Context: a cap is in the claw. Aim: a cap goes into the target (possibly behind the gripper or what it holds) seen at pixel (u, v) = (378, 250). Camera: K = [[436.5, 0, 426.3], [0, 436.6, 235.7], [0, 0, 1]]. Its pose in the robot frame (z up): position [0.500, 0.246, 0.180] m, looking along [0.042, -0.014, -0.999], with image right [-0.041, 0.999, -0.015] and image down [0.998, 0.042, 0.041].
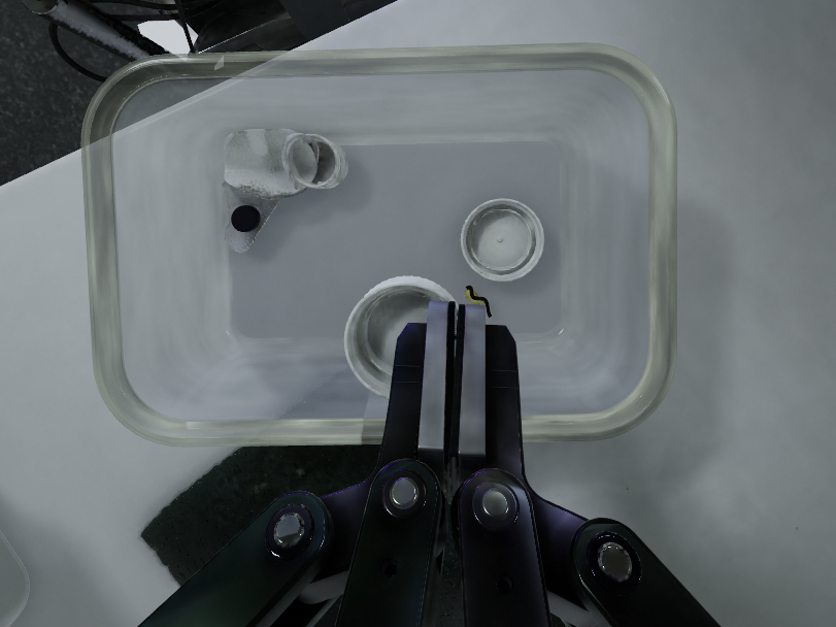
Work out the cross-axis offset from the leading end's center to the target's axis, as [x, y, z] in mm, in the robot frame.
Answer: [-21.8, -9.9, 0.0]

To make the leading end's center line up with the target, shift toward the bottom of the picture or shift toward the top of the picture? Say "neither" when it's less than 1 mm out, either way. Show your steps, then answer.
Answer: Leading end at (408, 330), target at (378, 250)
Gap along the axis ≈ 6.5 mm
Pushed straight in, it lands at (409, 325)
Its miss has a component of 75.0 px toward the bottom of the picture
Scale that way ≈ 3.38 px/mm
Offset = 75.0 / 3.38 = 22.2 mm
So: up

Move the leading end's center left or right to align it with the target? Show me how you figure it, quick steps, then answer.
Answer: Leading end at (408, 330), target at (378, 250)
Gap along the axis ≈ 6.5 mm
Pushed straight in, it lands at (409, 325)
Its miss has a component of 30.7 px right
Scale that way ≈ 3.4 px/mm
Offset = 30.7 / 3.4 = 9.0 mm
So: left

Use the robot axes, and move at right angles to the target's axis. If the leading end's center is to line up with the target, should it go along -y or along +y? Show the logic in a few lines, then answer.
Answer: Move right ≈ -9.0 mm, along [-0.04, 1.00, 0.00]
Move toward the bottom of the picture ≈ -22.1 mm, along [1.00, 0.04, 0.00]
y: -9.0 × 1.0 + -22.1 × 0.04 = -9.9 mm
So: -y

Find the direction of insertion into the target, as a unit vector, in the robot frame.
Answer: [0.00, 0.00, -1.00]
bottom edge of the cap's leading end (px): (409, 384)
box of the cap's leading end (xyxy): [352, 275, 465, 384]
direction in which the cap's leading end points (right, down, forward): [0.03, -0.12, 0.99]
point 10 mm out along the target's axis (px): (374, 252)
